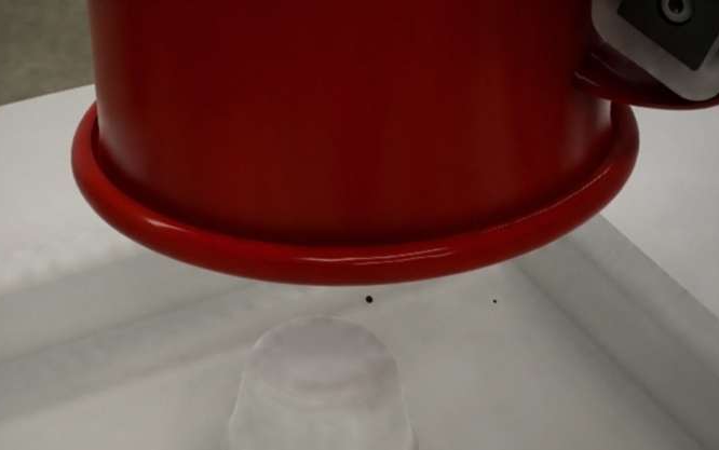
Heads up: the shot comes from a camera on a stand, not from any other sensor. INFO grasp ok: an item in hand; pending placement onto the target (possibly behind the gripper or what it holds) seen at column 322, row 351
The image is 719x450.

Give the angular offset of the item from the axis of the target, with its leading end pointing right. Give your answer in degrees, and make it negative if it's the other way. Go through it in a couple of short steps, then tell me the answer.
Leading end at [355, 149]
20 mm back along its center line: [351, 35]
If it were straight, that would be at [359, 41]
The difference has a component of 8.3 px left
At about 6.35 px/mm, that's 8.3 / 6.35 = 1.3 mm
Its top leans asin(1.3 / 20) = 4° that way, so its leading end points right
Final answer: 4
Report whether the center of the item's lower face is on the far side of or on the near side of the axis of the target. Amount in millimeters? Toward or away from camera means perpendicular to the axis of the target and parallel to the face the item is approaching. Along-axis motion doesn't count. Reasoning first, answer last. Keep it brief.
Leading end at [355, 149], target at [322, 351]
Gap along the axis ≈ 46.7 mm
Pushed straight on, it lands at [345, 367]
Its miss has a component of 15.0 px to the near side
Scale that way ≈ 3.54 px/mm
Offset = 15.0 / 3.54 = 4.2 mm
Final answer: Near side, 4.2 mm
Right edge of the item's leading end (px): [634, 143]
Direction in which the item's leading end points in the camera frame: [0.04, 0.86, 0.50]
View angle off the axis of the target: 50 deg
